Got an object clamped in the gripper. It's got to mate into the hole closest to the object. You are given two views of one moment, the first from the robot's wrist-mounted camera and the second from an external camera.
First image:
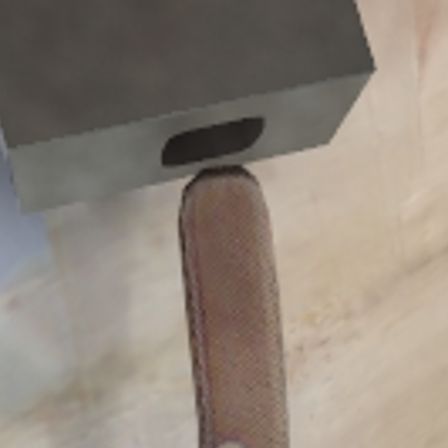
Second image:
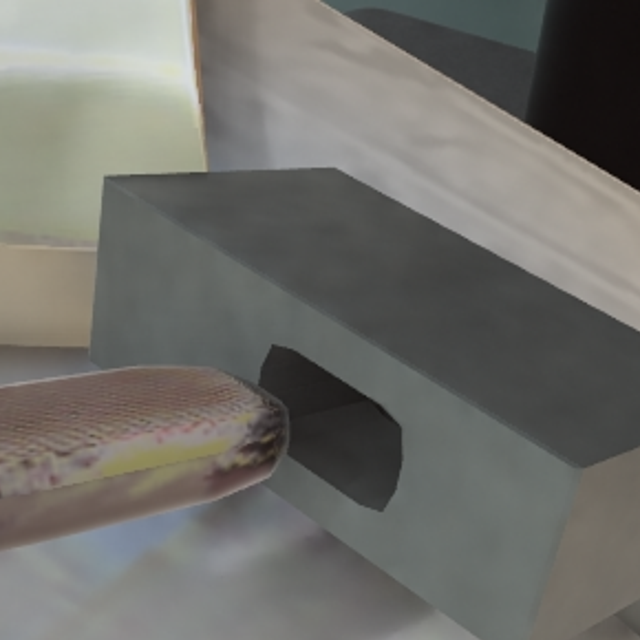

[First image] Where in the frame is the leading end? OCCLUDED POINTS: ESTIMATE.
(220, 172)
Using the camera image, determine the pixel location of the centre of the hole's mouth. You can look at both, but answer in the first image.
(212, 142)
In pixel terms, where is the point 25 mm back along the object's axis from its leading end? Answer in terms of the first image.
(227, 278)
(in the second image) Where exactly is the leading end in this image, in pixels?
(266, 416)
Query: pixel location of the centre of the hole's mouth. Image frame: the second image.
(326, 427)
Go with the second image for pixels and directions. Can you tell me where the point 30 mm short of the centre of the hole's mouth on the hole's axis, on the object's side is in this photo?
(118, 482)
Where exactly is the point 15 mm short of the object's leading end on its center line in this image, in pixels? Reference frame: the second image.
(144, 436)
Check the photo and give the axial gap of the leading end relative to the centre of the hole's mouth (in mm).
9.1
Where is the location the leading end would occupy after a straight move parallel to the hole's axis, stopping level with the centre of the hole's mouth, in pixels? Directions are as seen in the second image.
(323, 402)
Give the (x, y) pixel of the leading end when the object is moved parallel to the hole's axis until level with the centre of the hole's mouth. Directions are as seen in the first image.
(209, 136)
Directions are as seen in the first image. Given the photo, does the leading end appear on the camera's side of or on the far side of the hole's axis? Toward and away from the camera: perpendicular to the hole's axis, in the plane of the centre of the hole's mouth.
Camera's side
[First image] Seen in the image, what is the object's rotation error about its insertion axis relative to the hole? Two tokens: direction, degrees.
anticlockwise 9
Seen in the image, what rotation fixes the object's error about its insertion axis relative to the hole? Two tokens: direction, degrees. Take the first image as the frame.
clockwise 9
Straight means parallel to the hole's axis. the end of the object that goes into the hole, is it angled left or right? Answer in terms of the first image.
right
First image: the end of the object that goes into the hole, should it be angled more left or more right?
left
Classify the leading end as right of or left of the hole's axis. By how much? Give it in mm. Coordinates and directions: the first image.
0.2 mm left
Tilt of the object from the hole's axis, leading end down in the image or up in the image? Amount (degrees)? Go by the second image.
4 degrees down
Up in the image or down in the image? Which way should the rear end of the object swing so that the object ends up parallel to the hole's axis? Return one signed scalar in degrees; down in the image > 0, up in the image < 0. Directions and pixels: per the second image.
4
